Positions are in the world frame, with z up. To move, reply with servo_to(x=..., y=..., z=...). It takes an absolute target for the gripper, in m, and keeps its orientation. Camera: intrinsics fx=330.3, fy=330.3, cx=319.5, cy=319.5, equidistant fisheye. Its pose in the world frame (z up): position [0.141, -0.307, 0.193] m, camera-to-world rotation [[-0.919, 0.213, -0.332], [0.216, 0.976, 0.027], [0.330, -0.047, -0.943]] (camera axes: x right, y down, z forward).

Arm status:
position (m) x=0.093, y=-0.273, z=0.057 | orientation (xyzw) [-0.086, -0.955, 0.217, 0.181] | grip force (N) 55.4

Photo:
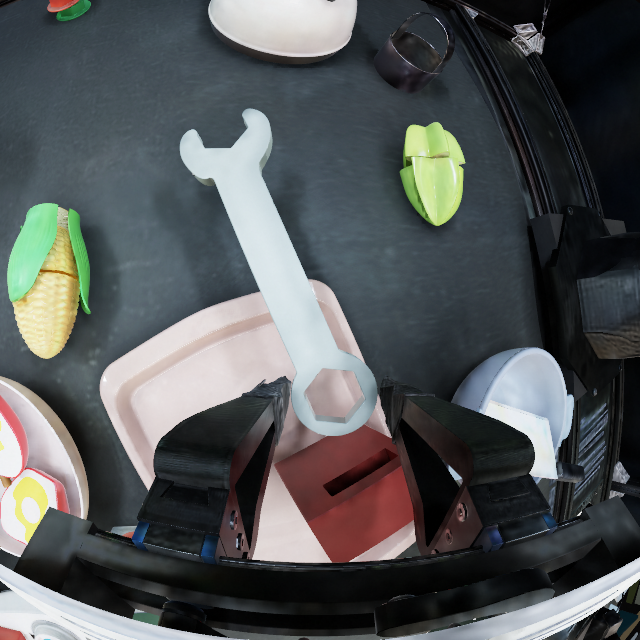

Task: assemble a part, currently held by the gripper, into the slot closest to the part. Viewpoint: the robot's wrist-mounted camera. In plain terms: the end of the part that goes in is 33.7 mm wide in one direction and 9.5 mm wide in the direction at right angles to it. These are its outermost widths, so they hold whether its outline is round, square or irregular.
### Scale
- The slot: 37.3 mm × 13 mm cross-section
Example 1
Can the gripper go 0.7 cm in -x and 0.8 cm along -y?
servo_to(x=0.086, y=-0.281, z=0.057)

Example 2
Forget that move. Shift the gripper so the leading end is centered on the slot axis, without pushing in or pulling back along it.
servo_to(x=0.097, y=-0.272, z=0.056)
